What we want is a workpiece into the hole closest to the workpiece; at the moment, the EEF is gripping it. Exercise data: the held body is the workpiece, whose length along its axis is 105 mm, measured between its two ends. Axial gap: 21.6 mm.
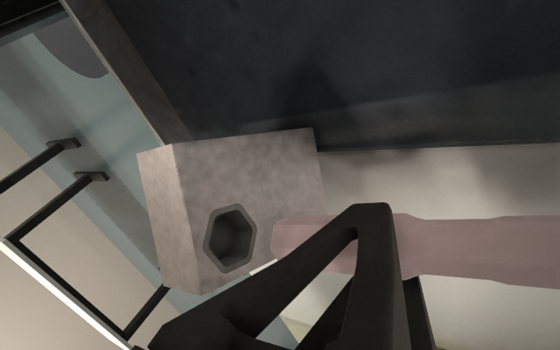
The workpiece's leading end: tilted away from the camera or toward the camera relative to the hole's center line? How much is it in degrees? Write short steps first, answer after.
If it were straight, the workpiece would be seen about 47° from end-on
It's seen about 49° from end-on
Its back end leans 49 - 47 = 2° away from the camera, so its leading end points toward the camera
Answer: 2° toward

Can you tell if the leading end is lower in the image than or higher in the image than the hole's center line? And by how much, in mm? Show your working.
Leading end at (285, 241), hole at (231, 237)
Gap along the axis ≈ 21.6 mm
Pushed straight in, it lands at (252, 239)
Its miss has a component of 0.4 px down in the image
Scale that way ≈ 2.17 px/mm
Offset = 0.4 / 2.17 = 0.2 mm
Answer: 0.2 mm lower

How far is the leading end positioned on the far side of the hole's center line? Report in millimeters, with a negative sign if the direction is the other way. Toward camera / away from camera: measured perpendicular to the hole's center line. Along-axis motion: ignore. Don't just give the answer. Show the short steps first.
Leading end at (285, 241), hole at (231, 237)
Gap along the axis ≈ 21.6 mm
Pushed straight in, it lands at (252, 239)
Its miss has a component of 20.9 px away from the camera
Scale that way ≈ 1.64 px/mm
Offset = 20.9 / 1.64 = 12.7 mm
Answer: 12.7

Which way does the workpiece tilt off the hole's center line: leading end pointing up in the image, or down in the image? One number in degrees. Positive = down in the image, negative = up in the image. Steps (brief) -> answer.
Leading end at (285, 241)
50 mm back along its center line: (395, 245)
If it were straight, that would be at (393, 247)
The difference has a component of 2.7 px up in the image
At about 2.98 px/mm, that's 2.7 / 2.98 = 0.9 mm
Its back end leans asin(0.9 / 50) = 1° that way, so its leading end points down in the image
Answer: 1
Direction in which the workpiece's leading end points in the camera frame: [-0.74, 0.10, 0.66]
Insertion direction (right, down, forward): [-0.72, 0.08, 0.69]
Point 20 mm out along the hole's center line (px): (262, 239)
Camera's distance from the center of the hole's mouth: 16.3 cm
